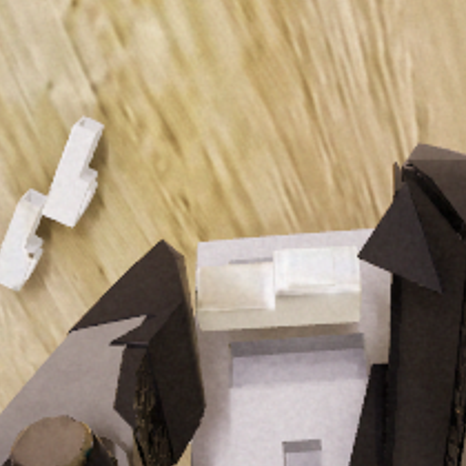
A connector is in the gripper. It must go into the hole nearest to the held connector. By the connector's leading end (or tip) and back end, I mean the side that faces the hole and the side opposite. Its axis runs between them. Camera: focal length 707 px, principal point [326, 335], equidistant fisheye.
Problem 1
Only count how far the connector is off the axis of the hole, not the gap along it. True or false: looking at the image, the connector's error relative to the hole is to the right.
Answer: False

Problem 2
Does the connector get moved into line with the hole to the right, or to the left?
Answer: right

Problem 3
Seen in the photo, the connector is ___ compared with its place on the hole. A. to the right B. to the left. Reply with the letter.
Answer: B

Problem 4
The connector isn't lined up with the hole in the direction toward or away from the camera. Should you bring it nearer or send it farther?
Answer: Farther

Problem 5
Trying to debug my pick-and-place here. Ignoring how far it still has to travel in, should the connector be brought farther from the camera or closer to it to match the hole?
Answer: Farther
